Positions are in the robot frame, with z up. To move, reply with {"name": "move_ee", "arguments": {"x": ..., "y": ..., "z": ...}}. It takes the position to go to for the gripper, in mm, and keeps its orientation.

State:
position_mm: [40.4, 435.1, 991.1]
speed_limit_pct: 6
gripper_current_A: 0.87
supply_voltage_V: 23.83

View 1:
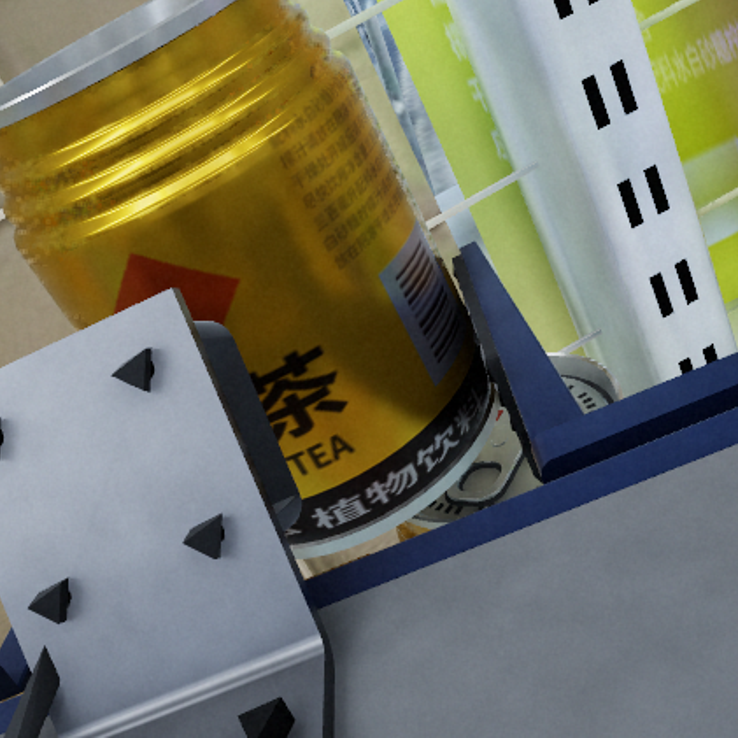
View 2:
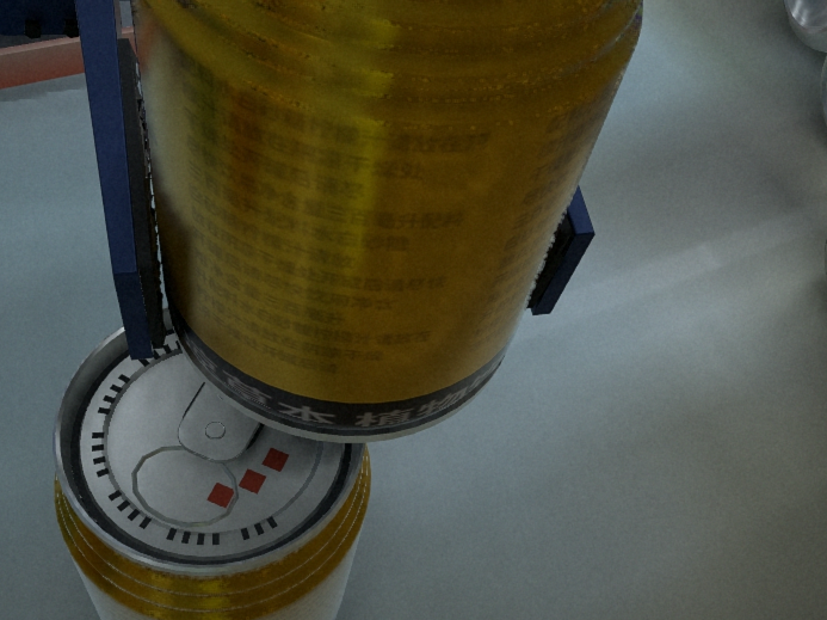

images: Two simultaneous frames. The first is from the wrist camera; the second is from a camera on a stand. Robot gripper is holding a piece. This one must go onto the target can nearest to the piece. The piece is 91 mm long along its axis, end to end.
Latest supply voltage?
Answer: 23.83 V
